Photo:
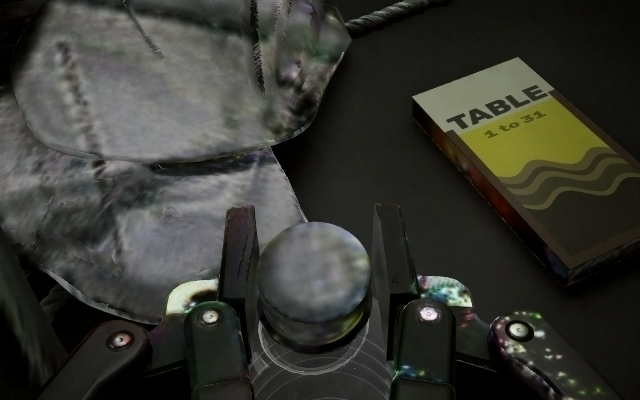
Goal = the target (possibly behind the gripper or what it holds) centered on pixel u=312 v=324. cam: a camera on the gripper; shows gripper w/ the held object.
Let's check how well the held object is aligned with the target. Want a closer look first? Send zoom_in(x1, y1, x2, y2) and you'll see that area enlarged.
zoom_in(190, 180, 410, 400)
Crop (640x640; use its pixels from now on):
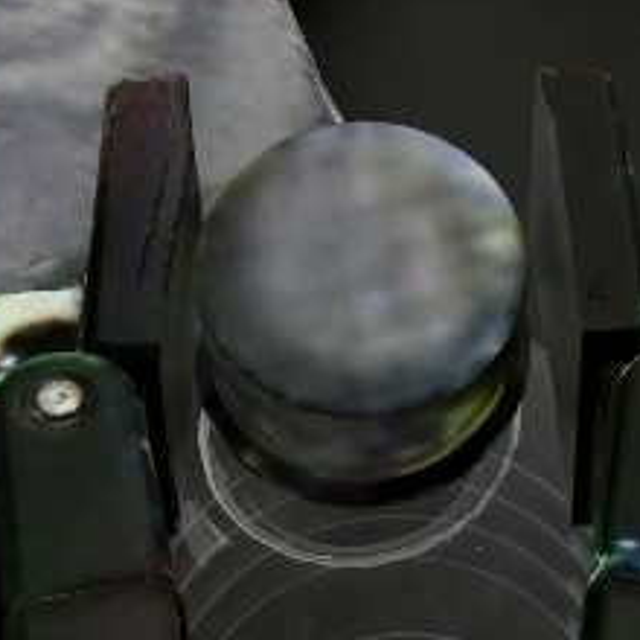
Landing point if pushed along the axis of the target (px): [373, 450]
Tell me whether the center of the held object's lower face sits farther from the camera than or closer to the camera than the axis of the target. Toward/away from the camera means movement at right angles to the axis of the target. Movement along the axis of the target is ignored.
Closer
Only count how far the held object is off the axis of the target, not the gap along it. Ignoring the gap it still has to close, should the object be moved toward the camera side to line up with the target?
No
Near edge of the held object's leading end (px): [380, 510]
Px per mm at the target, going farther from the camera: 8.3
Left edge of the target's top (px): [176, 444]
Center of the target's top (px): [356, 421]
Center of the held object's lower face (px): [360, 349]
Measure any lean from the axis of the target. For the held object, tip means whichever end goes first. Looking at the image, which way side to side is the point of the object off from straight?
Left
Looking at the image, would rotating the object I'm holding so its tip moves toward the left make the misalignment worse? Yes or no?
Yes
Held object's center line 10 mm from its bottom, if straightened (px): [353, 287]
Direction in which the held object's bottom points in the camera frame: [0.00, 0.54, 0.84]
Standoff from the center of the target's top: 18.0 mm
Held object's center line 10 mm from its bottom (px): [359, 302]
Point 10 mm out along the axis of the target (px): [349, 366]
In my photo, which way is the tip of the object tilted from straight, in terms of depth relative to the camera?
Away from the camera
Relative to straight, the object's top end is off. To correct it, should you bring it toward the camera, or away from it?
away
